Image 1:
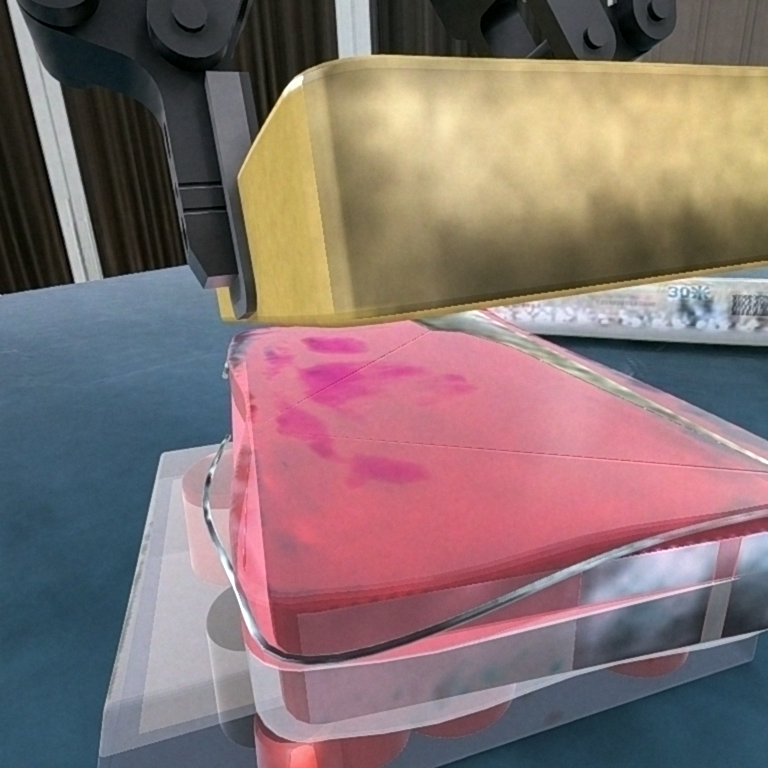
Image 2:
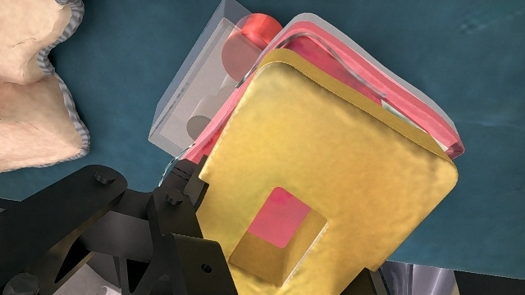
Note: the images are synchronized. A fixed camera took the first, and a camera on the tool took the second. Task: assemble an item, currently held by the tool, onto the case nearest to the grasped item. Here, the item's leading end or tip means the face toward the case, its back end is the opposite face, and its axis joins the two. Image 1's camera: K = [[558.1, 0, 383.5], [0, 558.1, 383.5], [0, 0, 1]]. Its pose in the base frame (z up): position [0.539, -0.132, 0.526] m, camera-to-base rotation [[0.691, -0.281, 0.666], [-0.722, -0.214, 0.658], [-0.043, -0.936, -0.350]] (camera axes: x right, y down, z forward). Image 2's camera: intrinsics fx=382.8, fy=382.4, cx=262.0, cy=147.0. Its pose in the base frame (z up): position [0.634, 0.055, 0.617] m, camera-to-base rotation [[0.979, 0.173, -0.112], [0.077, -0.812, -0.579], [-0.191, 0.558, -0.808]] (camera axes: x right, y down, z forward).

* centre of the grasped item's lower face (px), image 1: [421, 301]
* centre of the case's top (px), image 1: [423, 375]
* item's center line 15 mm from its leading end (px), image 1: [412, 228]
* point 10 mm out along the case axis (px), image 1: [422, 331]
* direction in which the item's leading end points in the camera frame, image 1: [0.12, 0.98, 0.16]
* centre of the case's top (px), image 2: [283, 182]
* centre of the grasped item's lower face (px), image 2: [279, 206]
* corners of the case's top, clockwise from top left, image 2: [299, 9], [471, 150], [274, 285], [146, 206]
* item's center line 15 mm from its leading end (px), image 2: [277, 228]
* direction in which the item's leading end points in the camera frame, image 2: [0.10, -0.40, 0.91]
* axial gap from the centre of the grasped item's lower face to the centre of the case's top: 16 mm
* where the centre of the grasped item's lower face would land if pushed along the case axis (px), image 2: [285, 181]
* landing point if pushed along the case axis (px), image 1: [422, 374]
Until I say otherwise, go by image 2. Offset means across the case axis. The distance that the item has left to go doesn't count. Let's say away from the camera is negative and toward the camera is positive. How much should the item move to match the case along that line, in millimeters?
-1 mm
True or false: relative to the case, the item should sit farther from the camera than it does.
True
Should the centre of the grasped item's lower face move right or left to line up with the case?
left
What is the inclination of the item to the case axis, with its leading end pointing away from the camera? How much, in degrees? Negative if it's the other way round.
11
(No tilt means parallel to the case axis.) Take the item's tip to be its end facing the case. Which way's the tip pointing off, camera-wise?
Away from the camera.
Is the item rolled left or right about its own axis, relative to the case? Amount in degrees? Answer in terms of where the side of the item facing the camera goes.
8° left
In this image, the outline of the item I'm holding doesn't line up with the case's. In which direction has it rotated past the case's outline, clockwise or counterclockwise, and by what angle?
Counterclockwise, 8°.
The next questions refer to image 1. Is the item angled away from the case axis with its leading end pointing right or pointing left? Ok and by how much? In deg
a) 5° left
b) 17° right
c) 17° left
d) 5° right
d
